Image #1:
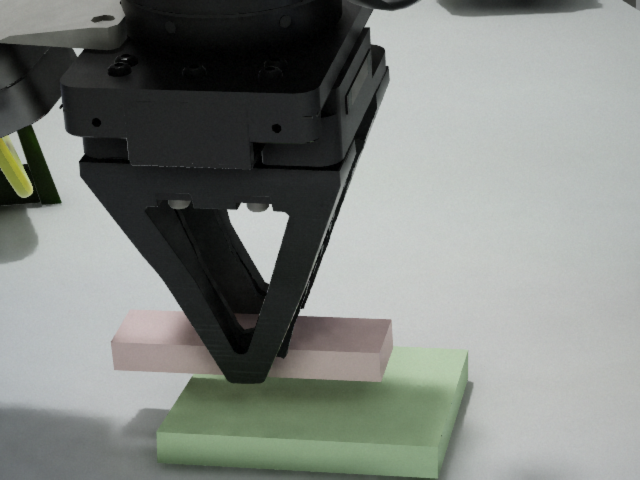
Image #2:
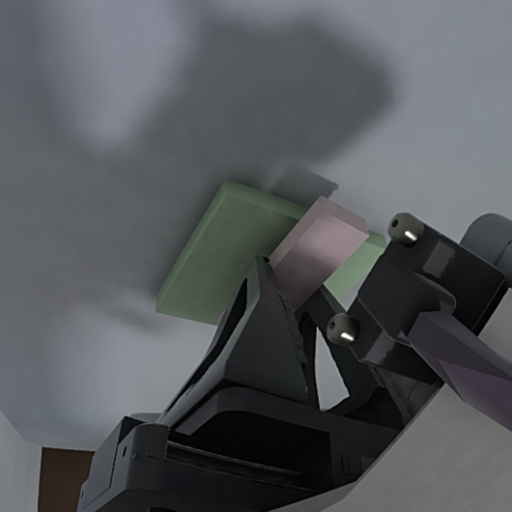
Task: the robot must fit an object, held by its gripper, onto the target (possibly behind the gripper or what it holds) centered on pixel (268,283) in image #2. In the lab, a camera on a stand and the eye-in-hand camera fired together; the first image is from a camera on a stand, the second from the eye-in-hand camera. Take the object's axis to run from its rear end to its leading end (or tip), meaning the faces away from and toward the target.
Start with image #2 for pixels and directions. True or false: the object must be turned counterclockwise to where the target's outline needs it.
True
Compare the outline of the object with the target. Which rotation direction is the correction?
Counterclockwise
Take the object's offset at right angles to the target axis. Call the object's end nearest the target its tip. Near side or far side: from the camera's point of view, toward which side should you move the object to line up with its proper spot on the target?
Far side
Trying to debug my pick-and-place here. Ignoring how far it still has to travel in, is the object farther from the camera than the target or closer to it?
Closer
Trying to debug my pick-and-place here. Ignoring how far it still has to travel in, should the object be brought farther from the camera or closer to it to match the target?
Farther
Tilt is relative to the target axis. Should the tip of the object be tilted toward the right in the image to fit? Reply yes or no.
no
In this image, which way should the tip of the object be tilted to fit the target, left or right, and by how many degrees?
Left, 7 degrees
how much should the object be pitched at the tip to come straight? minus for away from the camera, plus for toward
+7°
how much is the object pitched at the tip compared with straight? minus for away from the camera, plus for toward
-7°
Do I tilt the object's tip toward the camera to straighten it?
Yes.
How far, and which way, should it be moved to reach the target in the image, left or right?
7.2 mm left
